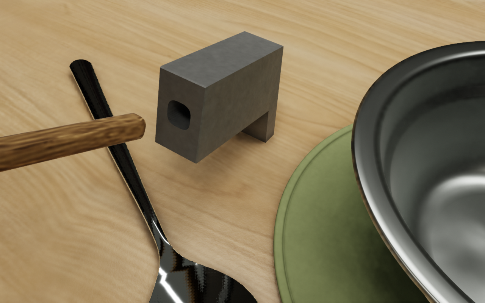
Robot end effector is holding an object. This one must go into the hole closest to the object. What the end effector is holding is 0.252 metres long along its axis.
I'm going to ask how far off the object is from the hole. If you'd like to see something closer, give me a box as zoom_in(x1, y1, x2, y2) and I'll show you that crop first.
zoom_in(60, 50, 230, 220)
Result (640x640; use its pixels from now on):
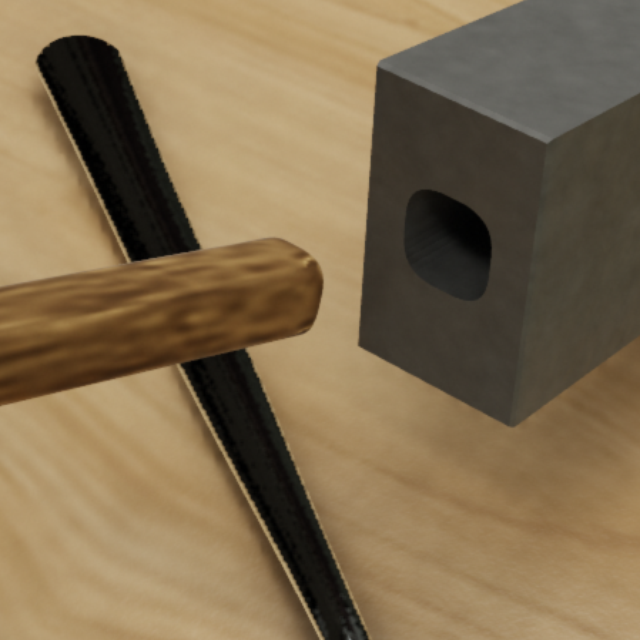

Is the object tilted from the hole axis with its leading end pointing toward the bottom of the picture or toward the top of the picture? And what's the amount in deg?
down, 11°

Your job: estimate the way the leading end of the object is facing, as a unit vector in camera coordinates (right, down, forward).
[0.49, -0.20, 0.85]

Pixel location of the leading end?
x=291, y=284

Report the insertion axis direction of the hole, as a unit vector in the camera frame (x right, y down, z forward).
[0.52, -0.42, 0.75]

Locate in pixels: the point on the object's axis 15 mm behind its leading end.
x=150, y=315

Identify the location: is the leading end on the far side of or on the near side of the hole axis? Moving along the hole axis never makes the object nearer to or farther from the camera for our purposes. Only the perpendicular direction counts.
far side

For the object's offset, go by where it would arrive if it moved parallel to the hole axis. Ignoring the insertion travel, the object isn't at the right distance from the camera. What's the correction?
Bring it closer to the camera.

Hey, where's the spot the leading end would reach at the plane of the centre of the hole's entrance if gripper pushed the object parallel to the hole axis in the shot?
x=405, y=223

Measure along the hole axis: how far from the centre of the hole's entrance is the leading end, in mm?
14.4 mm

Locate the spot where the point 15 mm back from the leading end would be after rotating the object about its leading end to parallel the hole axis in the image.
x=151, y=359

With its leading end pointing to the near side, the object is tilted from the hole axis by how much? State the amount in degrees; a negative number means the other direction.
-9

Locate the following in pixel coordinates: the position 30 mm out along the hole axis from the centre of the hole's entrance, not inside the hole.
x=191, y=391
